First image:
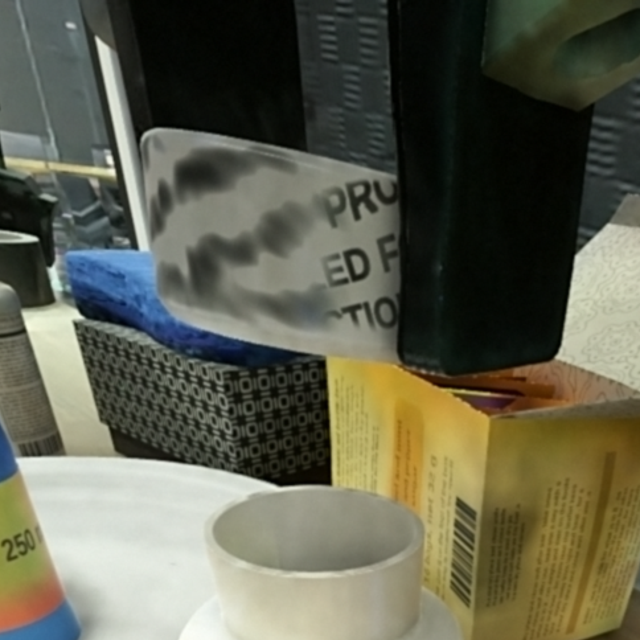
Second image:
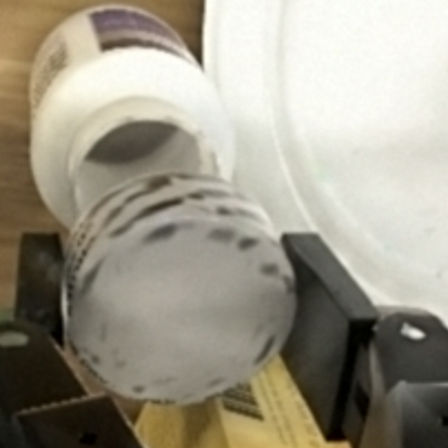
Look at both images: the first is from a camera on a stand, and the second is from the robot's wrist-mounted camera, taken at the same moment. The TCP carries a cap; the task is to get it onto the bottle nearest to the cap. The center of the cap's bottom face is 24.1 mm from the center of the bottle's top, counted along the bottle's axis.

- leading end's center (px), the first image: (327, 336)
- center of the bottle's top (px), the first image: (318, 525)
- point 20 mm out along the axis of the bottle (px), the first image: (305, 377)
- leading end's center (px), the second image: (170, 262)
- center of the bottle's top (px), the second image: (146, 188)
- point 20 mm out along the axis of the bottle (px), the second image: (158, 227)
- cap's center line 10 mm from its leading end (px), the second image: (177, 293)
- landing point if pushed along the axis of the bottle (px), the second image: (153, 212)
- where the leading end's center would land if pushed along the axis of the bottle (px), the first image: (338, 512)
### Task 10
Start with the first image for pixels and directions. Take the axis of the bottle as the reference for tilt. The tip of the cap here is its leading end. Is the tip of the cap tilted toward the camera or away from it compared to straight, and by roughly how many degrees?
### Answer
Toward the camera, 4°
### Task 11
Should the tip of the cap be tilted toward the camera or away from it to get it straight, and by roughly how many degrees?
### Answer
Away from the camera, 4°
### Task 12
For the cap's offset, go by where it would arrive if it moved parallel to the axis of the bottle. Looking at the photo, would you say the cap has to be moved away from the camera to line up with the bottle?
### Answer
No
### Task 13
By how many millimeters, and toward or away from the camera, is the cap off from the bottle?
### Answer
4.5 mm away from the camera.
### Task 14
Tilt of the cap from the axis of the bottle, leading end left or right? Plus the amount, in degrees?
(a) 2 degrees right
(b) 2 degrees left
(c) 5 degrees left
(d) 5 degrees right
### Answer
c
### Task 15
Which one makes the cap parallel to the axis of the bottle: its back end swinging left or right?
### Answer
left
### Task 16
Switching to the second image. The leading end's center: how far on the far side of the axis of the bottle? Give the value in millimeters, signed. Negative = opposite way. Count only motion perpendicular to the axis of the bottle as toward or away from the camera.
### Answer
5.5
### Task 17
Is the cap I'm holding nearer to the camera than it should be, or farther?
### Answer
It's farther than it should be.
